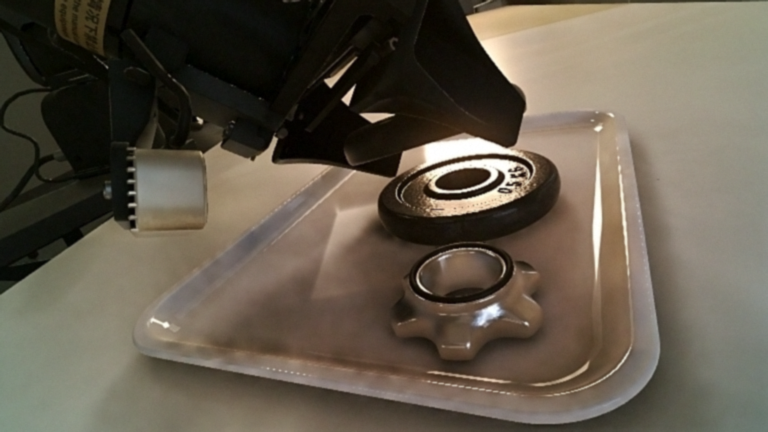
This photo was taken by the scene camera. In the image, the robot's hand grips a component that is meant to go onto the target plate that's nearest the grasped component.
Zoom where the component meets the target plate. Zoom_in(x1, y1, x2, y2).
zoom_in(250, 0, 630, 380)
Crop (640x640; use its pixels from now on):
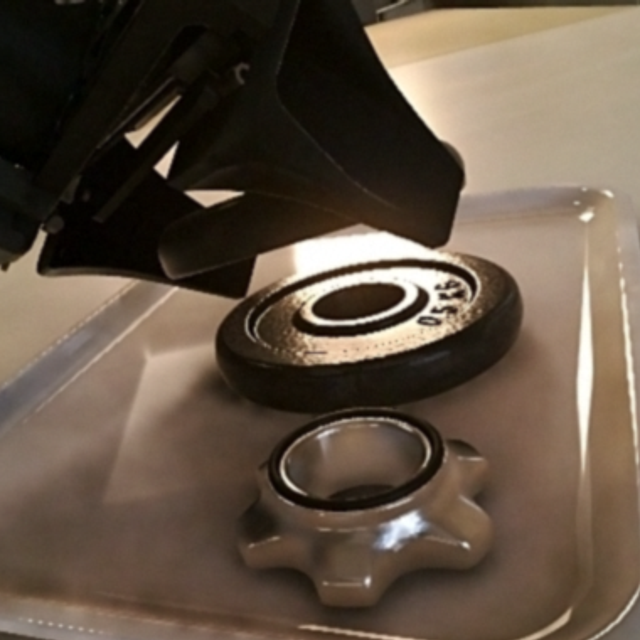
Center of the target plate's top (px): [359, 299]
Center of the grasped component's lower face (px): [313, 236]
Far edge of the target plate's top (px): [349, 255]
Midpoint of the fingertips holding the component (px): [326, 248]
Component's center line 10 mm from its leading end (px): [304, 204]
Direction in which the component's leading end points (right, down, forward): [0.29, 0.95, 0.14]
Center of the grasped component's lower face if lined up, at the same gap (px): [348, 235]
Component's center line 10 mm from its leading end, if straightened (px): [307, 205]
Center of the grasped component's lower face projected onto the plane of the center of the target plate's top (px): [325, 298]
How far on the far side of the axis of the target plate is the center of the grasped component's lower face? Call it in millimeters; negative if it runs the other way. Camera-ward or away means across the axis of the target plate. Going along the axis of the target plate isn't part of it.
6.5
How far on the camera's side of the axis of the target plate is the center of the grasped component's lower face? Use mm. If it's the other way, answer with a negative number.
-6.5
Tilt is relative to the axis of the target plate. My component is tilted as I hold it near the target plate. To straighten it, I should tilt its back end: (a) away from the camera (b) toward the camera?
b
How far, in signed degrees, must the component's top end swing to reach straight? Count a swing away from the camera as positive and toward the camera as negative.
-15.2°
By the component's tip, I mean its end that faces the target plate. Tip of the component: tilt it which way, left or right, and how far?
5.3° to the left
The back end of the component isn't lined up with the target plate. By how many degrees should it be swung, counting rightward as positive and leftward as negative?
+5.3°
